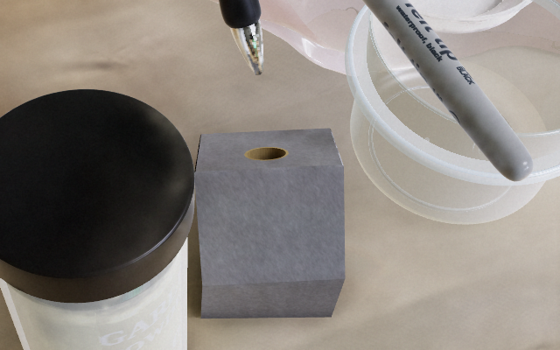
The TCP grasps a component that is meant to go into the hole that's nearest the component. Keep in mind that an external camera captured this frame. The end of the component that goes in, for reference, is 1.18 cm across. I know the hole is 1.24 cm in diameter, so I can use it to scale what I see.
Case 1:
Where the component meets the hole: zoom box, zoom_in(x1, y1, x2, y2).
zoom_in(110, 0, 350, 240)
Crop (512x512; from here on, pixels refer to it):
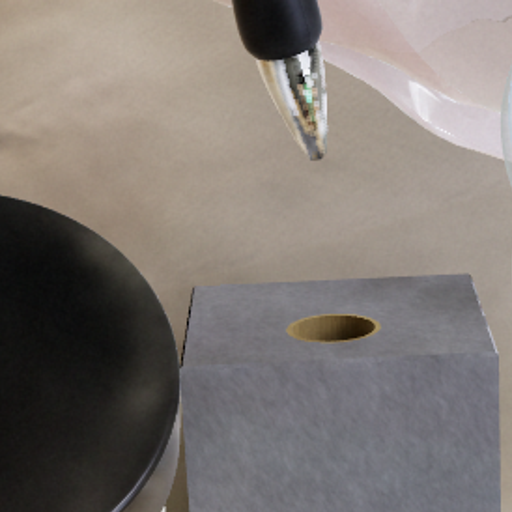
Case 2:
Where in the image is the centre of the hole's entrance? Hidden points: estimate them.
(333, 328)
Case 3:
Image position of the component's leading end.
(317, 156)
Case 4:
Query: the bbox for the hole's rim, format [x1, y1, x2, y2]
[291, 315, 375, 341]
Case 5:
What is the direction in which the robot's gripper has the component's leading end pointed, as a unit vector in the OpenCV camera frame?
[0.23, 0.81, 0.54]
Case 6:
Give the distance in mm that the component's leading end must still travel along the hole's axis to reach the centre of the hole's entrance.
25 mm
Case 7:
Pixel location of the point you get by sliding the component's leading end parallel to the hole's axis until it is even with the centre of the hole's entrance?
(324, 322)
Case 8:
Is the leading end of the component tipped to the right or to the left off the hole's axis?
right
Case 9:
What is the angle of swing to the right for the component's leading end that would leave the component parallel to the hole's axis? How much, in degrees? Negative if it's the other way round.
-12
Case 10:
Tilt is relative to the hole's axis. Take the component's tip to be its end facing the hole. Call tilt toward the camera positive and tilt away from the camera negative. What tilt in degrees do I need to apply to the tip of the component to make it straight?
+14°
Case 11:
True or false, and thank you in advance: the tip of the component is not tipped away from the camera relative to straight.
False
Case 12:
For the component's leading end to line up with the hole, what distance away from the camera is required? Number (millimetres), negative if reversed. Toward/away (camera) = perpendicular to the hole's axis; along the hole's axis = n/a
-3
